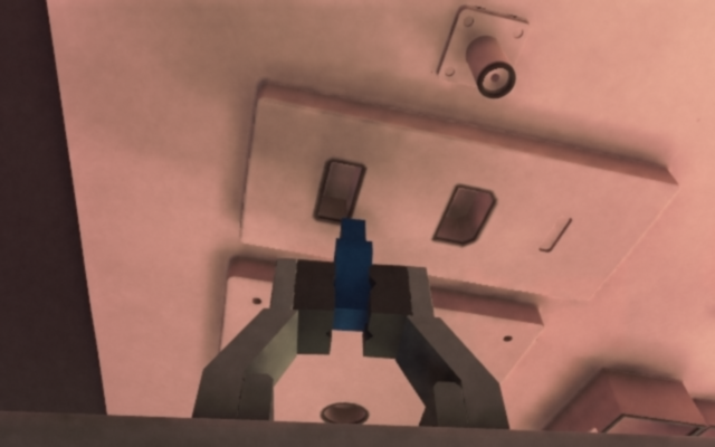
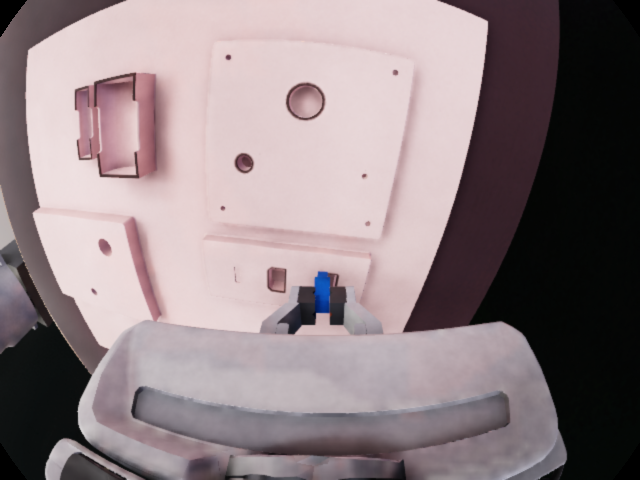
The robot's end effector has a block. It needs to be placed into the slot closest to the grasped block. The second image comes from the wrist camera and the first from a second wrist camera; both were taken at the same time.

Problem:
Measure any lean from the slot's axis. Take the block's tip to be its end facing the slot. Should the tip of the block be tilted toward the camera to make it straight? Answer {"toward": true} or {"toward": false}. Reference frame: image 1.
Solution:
{"toward": false}

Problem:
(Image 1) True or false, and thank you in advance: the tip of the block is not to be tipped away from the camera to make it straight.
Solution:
False

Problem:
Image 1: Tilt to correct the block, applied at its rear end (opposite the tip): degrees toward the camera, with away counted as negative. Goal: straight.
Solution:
4.6°

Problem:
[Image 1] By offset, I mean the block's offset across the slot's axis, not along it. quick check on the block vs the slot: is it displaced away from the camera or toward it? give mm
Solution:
away from the camera, 9.8 mm

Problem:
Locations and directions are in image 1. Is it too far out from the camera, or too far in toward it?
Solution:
Too far out from the camera, 9.8 mm.

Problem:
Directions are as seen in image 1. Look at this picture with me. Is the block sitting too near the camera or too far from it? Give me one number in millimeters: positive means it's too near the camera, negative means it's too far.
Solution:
-9.8 mm

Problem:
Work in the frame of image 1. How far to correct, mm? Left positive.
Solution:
3.5 mm

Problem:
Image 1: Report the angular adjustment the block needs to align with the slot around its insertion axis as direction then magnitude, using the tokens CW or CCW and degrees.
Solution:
CW 7.5

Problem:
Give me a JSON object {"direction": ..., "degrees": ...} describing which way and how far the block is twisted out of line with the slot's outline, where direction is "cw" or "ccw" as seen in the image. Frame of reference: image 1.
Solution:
{"direction": "ccw", "degrees": 7.5}
